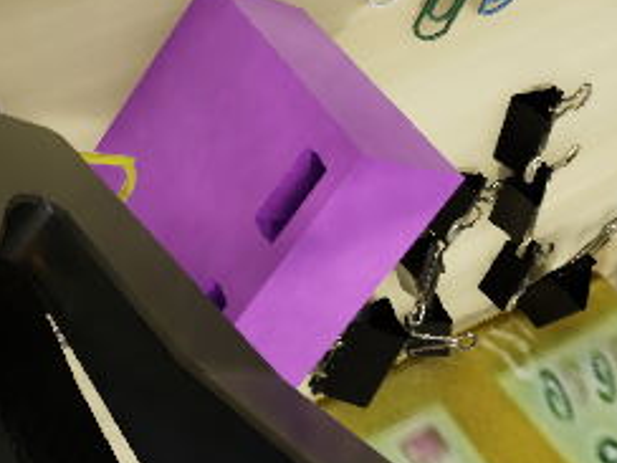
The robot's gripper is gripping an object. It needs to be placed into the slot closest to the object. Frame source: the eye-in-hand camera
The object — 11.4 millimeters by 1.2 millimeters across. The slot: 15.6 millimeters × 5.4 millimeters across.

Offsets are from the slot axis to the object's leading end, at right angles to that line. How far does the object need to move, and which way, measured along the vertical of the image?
3 mm toward the top
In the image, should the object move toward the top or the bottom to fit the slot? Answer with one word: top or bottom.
top
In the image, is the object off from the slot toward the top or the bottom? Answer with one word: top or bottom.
bottom
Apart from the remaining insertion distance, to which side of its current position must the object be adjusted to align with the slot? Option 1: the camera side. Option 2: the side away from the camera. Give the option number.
1
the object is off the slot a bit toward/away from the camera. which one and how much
away, 2 mm
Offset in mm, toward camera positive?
-2 mm
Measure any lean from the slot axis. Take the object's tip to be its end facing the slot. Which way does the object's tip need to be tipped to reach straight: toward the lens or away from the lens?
Toward the lens, by 6°.
